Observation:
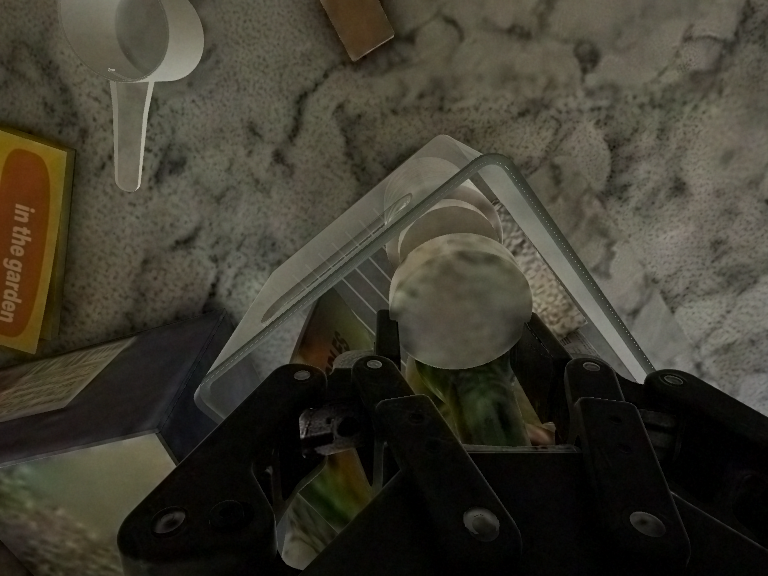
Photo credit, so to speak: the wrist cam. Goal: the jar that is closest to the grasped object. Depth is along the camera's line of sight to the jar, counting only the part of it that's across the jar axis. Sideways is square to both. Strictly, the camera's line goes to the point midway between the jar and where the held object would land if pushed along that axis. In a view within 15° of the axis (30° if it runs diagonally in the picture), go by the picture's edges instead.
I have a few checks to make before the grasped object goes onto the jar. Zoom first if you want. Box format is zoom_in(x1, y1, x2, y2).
zoom_in(290, 180, 520, 410)
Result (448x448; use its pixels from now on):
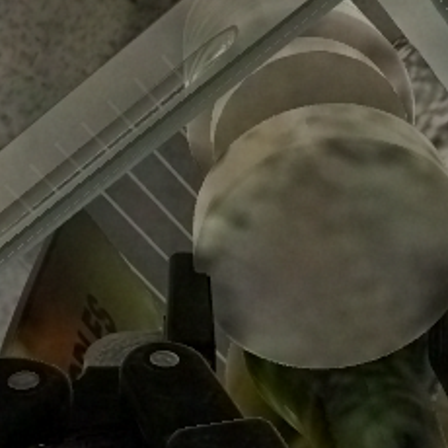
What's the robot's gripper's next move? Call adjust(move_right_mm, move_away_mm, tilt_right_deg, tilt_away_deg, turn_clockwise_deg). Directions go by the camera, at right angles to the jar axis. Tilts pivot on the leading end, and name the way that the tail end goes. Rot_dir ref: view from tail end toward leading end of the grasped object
adjust(3.1, -2.6, 3, -6, 0)
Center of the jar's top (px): (311, 148)
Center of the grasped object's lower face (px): (322, 221)
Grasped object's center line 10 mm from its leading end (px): (330, 251)
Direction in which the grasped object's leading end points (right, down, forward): [-0.01, -0.50, 0.87]
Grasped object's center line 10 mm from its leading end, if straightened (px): (331, 245)
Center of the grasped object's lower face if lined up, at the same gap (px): (334, 202)
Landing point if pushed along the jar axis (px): (302, 164)
